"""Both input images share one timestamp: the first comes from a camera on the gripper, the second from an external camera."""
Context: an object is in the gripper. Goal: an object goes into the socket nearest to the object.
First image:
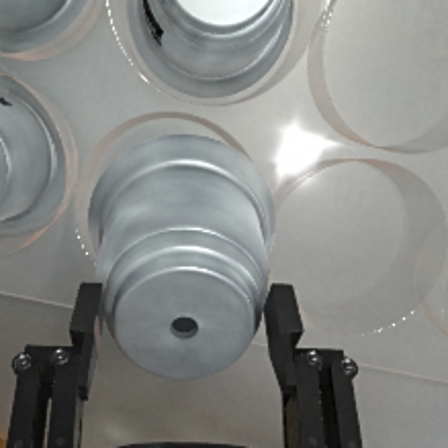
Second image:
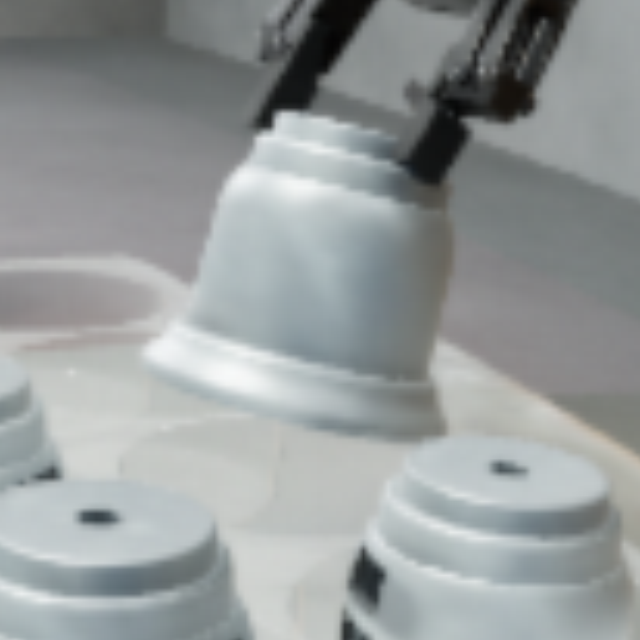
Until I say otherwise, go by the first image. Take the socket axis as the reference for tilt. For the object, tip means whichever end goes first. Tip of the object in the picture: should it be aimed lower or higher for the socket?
lower
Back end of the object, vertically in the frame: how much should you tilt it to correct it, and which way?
13°, up
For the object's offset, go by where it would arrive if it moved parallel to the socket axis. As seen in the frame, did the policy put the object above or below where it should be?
Below
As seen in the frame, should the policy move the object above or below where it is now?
Above
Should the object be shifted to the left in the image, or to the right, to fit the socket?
It should be shifted to the left.
